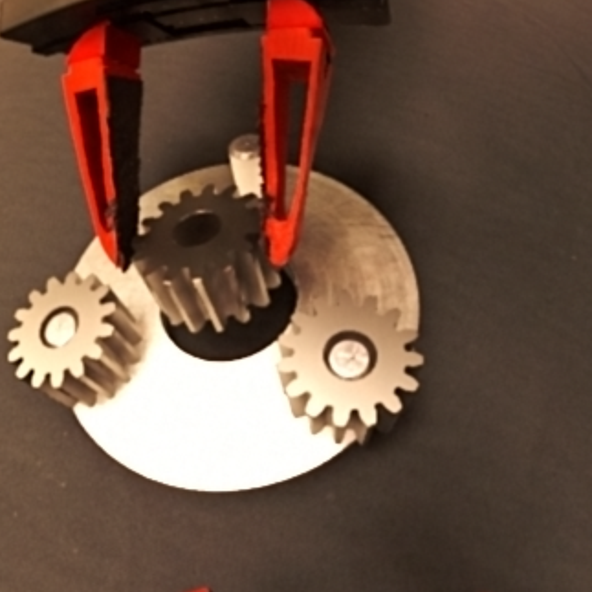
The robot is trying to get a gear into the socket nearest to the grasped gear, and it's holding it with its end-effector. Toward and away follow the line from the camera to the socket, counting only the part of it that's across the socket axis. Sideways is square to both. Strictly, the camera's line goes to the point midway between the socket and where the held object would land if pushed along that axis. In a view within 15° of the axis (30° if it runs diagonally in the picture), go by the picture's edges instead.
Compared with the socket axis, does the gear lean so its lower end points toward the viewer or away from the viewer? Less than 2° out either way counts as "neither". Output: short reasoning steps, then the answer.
If it were straight, the gear would be seen about 33° from end-on
It's seen about 43° from end-on
Its top leans 43 - 33 = 10° away from the viewer, so its lower end points toward the viewer
Answer: Toward

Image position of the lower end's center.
[218, 281]

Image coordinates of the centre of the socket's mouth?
[227, 298]

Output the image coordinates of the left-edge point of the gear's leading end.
[159, 306]

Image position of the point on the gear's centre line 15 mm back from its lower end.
[206, 251]

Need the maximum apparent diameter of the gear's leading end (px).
126 px

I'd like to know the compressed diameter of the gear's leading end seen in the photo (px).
90 px

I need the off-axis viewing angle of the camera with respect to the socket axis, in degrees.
31°

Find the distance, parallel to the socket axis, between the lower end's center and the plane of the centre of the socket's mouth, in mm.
14.2 mm

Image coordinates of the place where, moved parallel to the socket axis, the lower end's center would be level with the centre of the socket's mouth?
[225, 300]

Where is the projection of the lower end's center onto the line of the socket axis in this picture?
[219, 278]

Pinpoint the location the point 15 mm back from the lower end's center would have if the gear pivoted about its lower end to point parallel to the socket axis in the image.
[208, 257]
